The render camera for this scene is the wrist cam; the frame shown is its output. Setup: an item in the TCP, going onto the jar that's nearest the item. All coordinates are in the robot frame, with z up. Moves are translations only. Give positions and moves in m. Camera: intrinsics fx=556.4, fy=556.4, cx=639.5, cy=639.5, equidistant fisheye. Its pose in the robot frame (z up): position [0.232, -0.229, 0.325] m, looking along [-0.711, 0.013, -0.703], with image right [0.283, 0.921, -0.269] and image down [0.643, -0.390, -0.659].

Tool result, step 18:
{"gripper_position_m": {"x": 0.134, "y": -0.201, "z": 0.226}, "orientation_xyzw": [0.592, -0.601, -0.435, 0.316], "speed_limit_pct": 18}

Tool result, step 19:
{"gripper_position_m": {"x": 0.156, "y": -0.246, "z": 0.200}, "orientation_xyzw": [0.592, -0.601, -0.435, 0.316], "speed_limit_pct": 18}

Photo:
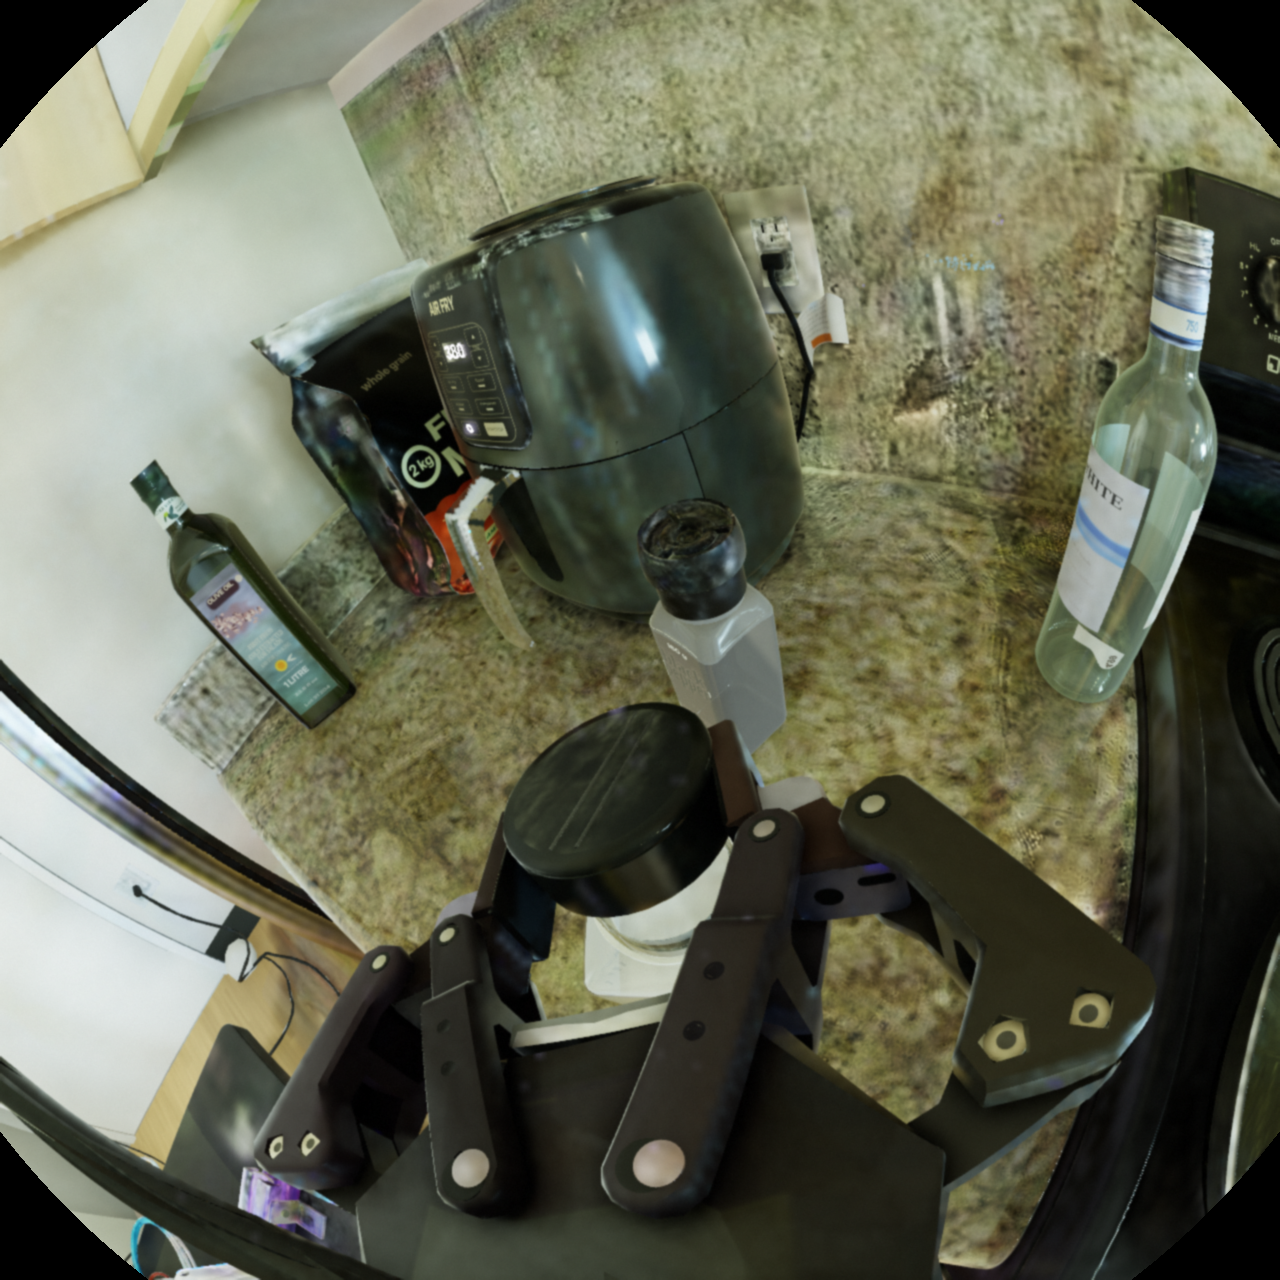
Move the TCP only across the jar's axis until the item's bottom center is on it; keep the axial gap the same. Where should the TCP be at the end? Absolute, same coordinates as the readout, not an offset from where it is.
{"x": 0.153, "y": -0.249, "z": 0.200}

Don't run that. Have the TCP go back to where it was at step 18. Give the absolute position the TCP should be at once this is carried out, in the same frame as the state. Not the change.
{"x": 0.134, "y": -0.201, "z": 0.226}

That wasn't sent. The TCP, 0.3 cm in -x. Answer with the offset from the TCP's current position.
{"x": -0.003, "y": 0.000, "z": 0.000}
